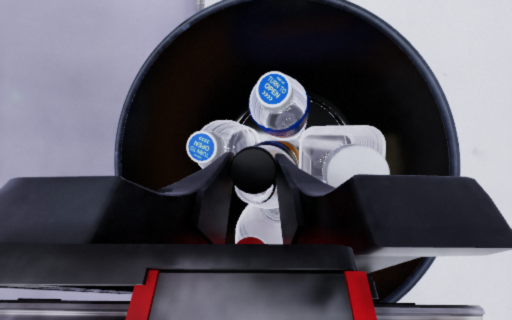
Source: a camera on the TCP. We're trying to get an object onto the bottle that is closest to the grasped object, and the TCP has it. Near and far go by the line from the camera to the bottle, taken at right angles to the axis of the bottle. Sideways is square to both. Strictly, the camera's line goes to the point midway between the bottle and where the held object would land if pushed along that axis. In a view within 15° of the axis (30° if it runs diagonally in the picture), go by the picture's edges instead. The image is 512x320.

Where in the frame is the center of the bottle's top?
[251, 186]

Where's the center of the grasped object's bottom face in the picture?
[253, 168]

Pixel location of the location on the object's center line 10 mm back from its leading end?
[253, 170]

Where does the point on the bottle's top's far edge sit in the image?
[237, 195]

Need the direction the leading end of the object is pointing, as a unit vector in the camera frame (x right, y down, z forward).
[0.02, -0.10, 0.99]

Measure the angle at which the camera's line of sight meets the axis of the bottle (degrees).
17

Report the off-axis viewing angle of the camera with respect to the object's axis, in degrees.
8

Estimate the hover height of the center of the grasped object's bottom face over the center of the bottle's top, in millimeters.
5.2

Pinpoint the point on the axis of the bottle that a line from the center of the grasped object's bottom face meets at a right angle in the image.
[249, 187]

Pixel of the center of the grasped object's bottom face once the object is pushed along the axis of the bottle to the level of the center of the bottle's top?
[255, 167]

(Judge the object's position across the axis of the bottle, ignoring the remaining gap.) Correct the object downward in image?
Yes

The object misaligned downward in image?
No

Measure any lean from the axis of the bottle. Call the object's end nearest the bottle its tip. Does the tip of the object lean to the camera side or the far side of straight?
It leans to the far side, by 9°.

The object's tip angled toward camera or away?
away

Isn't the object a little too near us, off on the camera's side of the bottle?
Yes

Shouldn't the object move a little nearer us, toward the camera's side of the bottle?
No

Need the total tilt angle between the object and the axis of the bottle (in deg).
12
